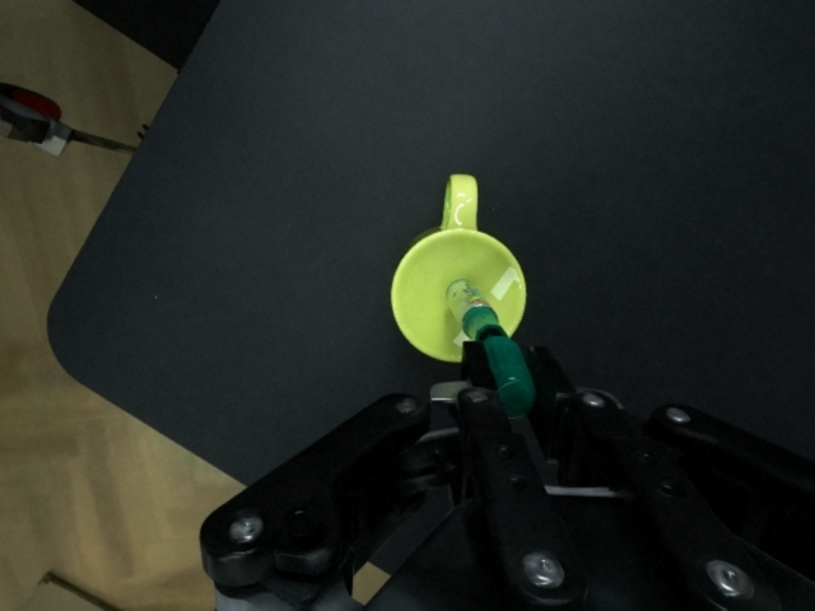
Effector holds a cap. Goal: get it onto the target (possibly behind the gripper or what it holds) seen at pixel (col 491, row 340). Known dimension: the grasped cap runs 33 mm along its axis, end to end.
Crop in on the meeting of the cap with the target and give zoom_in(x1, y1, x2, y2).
zoom_in(430, 280, 560, 410)
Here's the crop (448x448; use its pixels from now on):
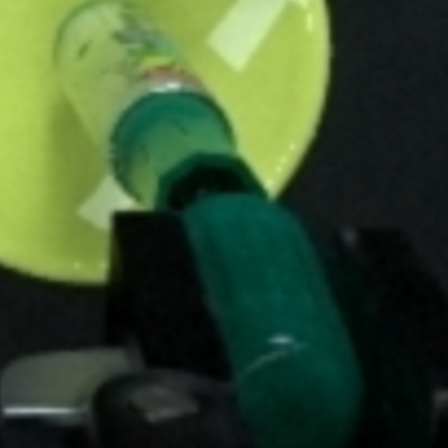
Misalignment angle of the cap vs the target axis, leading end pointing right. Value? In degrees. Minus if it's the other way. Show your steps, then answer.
Leading end at (231, 268)
30 mm back along its center line: (279, 399)
If it were straight, that would be at (288, 362)
The difference has a component of 7.4 px left
At about 11.3 px/mm, that's 7.4 / 11.3 = 0.7 mm
Its back end leans asin(0.7 / 30) = 1° that way, so its leading end points right
Answer: 1
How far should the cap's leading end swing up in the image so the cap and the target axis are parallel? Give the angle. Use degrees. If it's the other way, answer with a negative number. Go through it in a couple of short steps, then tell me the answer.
Leading end at (231, 268)
30 mm back along its center line: (279, 399)
If it were straight, that would be at (288, 362)
The difference has a component of 38.3 px down in the image
At about 10.77 px/mm, that's 38.3 / 10.77 = 3.6 mm
Its back end leans asin(3.6 / 30) = 7° that way, so its leading end points up in the image
Answer: -7
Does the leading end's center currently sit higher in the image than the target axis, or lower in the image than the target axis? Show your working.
Leading end at (231, 268), target at (210, 208)
Gap along the axis ≈ 6.2 mm
Pushed straight on, it lands at (221, 252)
Its miss has a component of 44.1 px down in the image
Scale that way ≈ 8.84 px/mm
Offset = 44.1 / 8.84 = 5.0 mm
Answer: Lower
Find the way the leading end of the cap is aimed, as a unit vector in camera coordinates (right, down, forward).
[0.04, -0.29, 0.96]
